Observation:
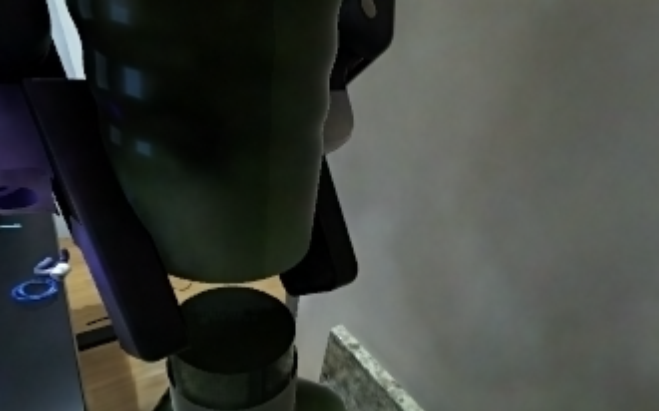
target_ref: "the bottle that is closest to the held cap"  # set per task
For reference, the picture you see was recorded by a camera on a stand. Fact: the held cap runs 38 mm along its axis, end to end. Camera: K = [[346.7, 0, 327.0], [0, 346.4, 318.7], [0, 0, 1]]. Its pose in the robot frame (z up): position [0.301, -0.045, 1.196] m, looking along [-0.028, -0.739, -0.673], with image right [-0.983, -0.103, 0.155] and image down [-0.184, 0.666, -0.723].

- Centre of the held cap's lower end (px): (225, 230)
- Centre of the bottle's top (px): (233, 324)
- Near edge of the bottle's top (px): (236, 374)
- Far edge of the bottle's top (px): (231, 285)
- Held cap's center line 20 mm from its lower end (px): (218, 102)
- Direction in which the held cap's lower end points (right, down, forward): [-0.16, 0.71, 0.68]
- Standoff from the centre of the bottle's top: 22.2 mm
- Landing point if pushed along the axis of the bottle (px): (229, 319)
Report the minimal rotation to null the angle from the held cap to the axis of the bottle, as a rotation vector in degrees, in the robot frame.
[1, 0, 0]
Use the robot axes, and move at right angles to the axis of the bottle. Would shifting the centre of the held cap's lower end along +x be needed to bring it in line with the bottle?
No
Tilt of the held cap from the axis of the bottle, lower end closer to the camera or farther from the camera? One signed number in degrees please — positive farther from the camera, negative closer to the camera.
0.7
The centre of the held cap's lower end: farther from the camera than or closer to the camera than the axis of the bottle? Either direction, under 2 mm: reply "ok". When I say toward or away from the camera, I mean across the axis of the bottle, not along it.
ok
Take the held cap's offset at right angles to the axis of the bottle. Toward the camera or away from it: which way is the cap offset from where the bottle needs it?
Away
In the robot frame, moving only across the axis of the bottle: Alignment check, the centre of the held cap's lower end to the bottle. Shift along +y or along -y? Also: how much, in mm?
1.2 mm +y
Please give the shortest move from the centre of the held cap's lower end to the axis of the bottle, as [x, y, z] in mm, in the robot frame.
[-1.3, 1.2, 0.0]
